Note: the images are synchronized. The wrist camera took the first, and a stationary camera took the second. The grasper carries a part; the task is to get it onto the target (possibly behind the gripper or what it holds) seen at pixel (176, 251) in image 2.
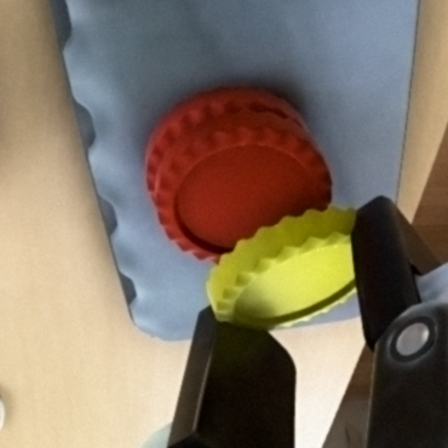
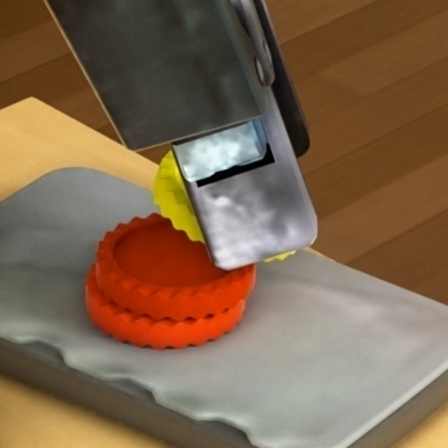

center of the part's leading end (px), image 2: (226, 214)
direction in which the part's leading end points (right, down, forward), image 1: [-0.36, -0.79, 0.50]
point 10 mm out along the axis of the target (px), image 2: (176, 208)
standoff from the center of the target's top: 8 mm
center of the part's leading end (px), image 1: (291, 260)
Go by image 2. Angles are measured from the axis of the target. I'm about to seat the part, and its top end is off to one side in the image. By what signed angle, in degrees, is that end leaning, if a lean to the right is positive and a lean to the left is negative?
19°
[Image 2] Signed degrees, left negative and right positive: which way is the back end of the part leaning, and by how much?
+19°
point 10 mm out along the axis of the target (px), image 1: (253, 242)
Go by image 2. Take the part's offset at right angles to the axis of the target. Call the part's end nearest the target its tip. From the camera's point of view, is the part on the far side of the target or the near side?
The far side
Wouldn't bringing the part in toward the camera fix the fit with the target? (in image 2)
Yes
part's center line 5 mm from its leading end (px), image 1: (302, 284)
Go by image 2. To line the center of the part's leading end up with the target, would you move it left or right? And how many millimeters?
left, 10 mm
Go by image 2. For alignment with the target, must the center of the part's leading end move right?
no
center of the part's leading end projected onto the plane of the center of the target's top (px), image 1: (283, 229)
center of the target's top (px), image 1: (245, 204)
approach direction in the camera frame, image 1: [-0.18, -0.65, 0.74]
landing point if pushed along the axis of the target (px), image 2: (225, 249)
